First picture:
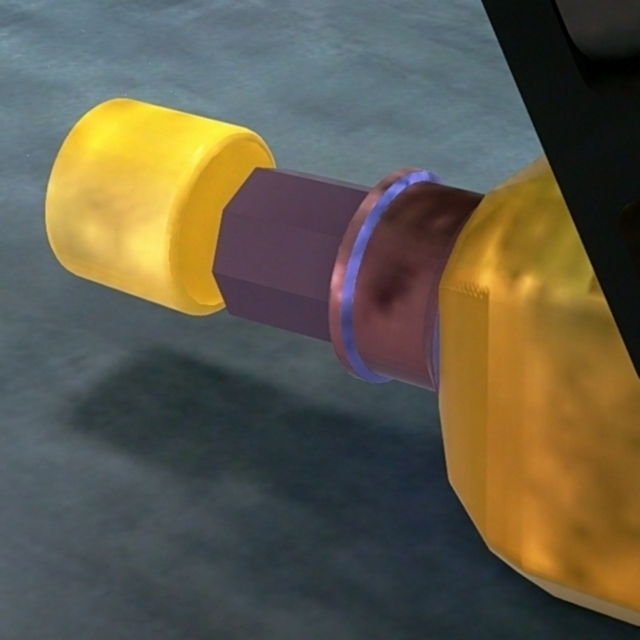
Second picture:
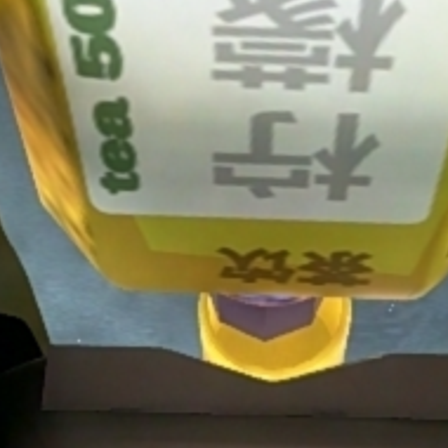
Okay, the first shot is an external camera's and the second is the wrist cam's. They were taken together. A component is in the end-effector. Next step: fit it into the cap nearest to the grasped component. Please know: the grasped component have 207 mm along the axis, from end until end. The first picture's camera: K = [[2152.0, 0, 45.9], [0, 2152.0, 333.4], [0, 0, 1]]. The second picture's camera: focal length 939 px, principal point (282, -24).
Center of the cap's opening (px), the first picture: (227, 223)
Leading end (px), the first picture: (258, 241)
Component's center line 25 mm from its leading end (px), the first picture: (399, 278)
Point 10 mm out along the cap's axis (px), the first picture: (282, 240)
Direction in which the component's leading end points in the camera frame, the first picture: [-0.76, -0.24, 0.61]
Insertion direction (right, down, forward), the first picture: [-0.77, -0.27, 0.58]
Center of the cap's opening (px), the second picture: (275, 302)
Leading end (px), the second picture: (266, 278)
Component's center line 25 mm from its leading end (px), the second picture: (269, 212)
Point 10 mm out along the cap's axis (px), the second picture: (275, 276)
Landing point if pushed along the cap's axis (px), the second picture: (266, 290)
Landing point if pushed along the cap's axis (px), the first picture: (234, 233)
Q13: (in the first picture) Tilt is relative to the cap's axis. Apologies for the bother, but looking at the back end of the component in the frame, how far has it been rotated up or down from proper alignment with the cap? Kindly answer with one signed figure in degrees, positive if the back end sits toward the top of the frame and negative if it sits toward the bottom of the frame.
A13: +1.6°
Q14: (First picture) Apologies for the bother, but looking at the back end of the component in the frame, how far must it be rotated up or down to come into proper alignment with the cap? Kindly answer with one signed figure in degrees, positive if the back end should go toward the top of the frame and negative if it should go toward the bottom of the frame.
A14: -1.6°
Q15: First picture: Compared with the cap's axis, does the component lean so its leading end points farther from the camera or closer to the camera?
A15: Farther
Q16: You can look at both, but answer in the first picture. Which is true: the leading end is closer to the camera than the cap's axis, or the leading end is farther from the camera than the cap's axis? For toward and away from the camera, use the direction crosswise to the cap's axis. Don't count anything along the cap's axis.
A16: Farther
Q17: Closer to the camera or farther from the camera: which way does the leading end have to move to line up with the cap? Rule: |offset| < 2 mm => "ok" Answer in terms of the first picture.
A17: Closer
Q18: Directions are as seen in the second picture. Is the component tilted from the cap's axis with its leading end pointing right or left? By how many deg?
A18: 0.8° left
